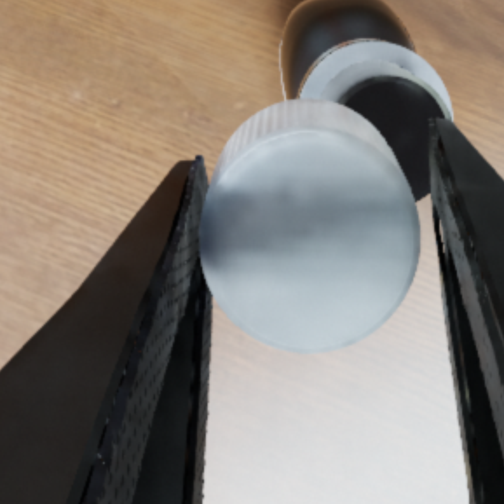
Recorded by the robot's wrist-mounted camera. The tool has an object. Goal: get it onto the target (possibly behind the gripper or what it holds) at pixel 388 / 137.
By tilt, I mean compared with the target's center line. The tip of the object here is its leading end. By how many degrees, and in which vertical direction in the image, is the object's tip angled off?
5° up

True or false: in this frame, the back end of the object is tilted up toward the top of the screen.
False

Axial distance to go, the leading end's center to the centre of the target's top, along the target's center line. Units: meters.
Can't tell exactly from nearly end-on: about 0.0000 to 0.0090 m. A side view would help.
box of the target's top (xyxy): [321, 70, 455, 207]
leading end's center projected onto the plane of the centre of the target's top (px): [306, 188]
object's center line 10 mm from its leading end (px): [308, 221]
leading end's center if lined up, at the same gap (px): [392, 142]

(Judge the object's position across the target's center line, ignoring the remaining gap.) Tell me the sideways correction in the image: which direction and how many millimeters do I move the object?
Right, 13.6 mm

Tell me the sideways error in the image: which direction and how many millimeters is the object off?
Left, 13.6 mm
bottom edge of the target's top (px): [389, 209]
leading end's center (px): [306, 194]
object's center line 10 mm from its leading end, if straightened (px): [309, 215]
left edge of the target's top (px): [320, 138]

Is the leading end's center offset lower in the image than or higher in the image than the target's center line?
lower

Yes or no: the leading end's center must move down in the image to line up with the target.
no
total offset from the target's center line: 0.0157 m
